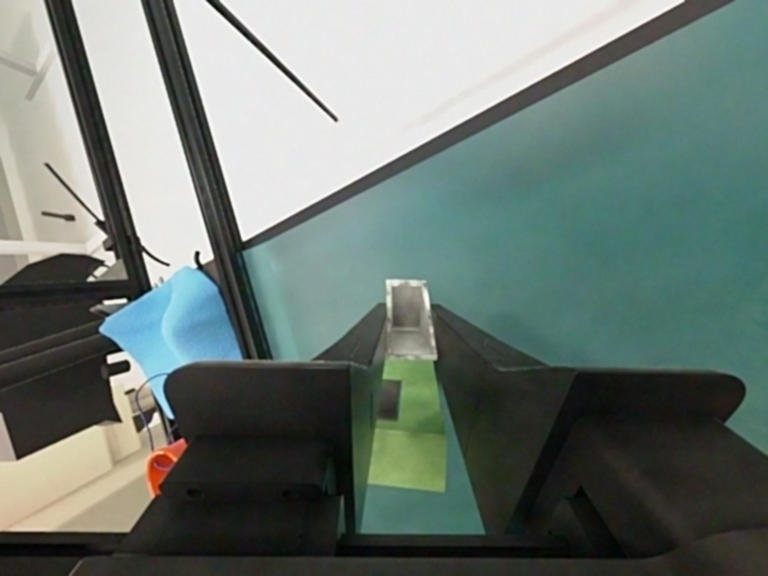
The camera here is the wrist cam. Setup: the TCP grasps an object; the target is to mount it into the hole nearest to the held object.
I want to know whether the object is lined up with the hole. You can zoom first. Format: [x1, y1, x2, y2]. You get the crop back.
[310, 230, 560, 480]
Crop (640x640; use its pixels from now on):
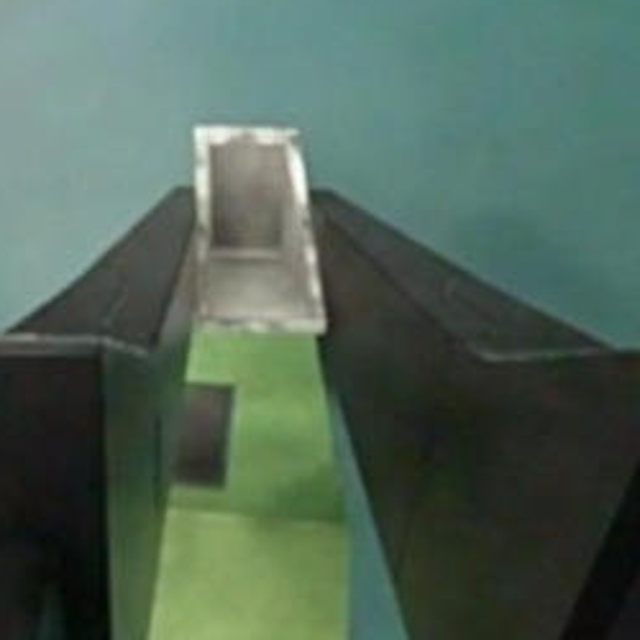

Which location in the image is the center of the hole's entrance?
(174, 425)

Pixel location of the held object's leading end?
(250, 297)

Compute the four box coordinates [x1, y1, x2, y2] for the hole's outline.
[101, 381, 231, 483]

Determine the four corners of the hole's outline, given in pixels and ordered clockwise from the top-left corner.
(140, 381), (231, 387), (219, 483), (101, 473)

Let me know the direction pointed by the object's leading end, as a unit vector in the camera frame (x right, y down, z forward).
[-0.01, 0.99, 0.13]

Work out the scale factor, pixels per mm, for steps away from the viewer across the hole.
2.9

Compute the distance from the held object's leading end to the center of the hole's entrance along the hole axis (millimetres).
27

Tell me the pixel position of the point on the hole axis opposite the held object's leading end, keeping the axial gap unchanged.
(175, 283)

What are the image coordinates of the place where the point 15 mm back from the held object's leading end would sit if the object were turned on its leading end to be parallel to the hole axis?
(251, 210)

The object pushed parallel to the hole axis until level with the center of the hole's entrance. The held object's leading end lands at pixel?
(247, 448)

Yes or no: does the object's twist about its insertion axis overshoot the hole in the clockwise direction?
No

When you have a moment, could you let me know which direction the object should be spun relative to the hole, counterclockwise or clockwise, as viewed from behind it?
Clockwise

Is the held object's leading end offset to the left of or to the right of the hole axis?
Right

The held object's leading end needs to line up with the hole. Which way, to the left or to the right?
Left

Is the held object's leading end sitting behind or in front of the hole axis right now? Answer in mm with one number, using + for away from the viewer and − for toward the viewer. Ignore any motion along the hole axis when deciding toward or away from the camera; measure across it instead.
-7

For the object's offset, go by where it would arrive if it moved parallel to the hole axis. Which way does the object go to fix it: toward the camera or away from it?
Away from the camera, 7 mm.

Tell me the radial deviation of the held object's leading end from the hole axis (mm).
15
